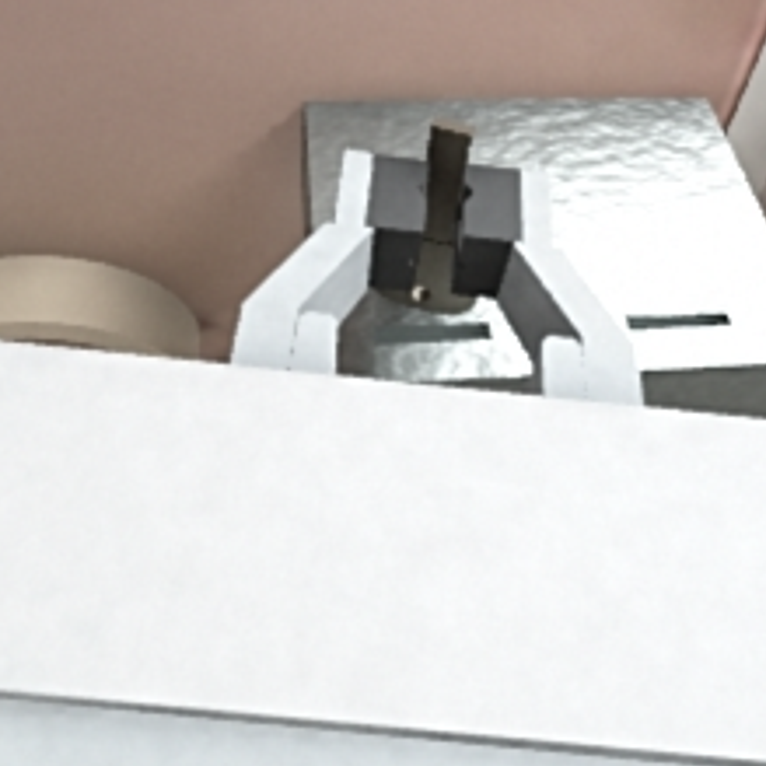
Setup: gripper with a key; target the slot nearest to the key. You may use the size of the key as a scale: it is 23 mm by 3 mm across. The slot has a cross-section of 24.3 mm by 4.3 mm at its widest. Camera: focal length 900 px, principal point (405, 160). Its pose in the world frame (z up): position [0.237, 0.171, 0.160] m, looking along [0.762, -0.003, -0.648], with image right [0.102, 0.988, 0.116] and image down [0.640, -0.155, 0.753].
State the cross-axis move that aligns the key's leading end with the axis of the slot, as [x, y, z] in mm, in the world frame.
[0.5, 2.5, 6.2]
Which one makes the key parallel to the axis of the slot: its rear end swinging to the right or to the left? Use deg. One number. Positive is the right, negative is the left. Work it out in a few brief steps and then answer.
Leading end at (418, 303)
50 mm back along its center line: (450, 142)
If it were straight, that would be at (454, 140)
The difference has a component of 3.2 px to the left
At about 6.06 px/mm, that's 3.2 / 6.06 = 0.5 mm
Its rear end leans asin(0.5 / 50) = 1° that way, so its leading end points to the right
Answer: +1
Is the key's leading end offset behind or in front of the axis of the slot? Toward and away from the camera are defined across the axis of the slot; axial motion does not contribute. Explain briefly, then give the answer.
Leading end at (418, 303), slot at (433, 333)
Gap along the axis ≈ 1.9 mm
Pushed straight in, it lands at (417, 308)
Its miss has a component of 20.9 px away from the viewer
Scale that way ≈ 4.16 px/mm
Offset = 20.9 / 4.16 = 5.0 mm
Answer: Behind
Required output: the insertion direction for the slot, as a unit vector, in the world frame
[0.98, -0.21, 0.00]
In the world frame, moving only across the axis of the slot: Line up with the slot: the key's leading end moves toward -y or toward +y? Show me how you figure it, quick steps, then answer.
Move to the right ≈ 4.4 mm, along [0.20, 0.93, 0.32]
Move away from the viewer ≈ -5.0 mm, along [0.07, 0.32, -0.95]
y: 4.4 × 0.93 + -5.0 × 0.32 = 2.5 mm
Answer: +y
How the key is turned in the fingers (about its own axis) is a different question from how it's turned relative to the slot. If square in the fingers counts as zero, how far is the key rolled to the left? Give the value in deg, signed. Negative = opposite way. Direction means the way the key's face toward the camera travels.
+10
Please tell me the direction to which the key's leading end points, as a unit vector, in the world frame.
[0.98, -0.19, -0.01]
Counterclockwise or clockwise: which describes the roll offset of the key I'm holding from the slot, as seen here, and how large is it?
Clockwise, 21°.
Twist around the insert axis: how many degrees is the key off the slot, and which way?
21°, clockwise
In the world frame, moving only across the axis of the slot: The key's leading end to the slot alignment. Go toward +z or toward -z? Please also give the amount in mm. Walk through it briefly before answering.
Move to the right ≈ 4.4 mm, along [0.20, 0.93, 0.32]
Move away from the viewer ≈ -5.0 mm, along [0.07, 0.32, -0.95]
z: 4.4 × 0.32 + -5.0 × -0.95 = 6.2 mm
Answer: +z, 6.2 mm
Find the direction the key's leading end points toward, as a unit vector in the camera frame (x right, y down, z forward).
[-0.09, 0.65, 0.75]
